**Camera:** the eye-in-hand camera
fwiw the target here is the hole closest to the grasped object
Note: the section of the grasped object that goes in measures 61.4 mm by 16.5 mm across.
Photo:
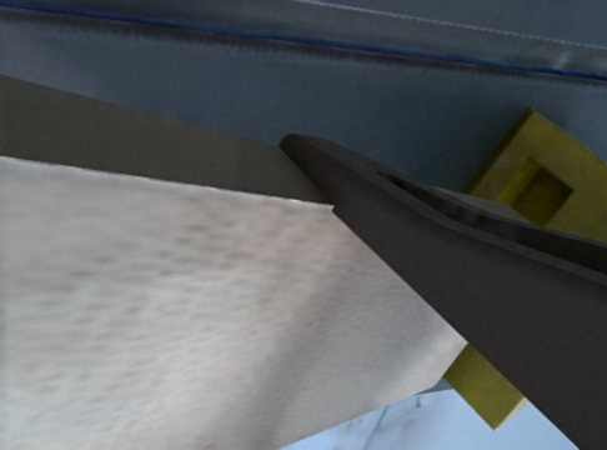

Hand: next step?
Turn the grasped object 2 deg clockwise, as seen from its tail end. Shift the grasped object 0.0152 m toward the top of the picture and 0.0049 m nearer to the camera. Then push it straight in.
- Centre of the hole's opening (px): [490, 249]
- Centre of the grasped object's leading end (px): [470, 297]
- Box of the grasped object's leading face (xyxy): [400, 204, 549, 386]
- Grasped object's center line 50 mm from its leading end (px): [394, 306]
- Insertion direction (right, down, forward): [0.47, 0.05, 0.88]
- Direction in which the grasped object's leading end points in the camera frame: [0.48, 0.06, 0.87]
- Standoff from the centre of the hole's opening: 0.0073 m
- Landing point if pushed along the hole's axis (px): [478, 296]
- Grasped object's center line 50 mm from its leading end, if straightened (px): [396, 307]
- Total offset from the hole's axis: 0.0160 m
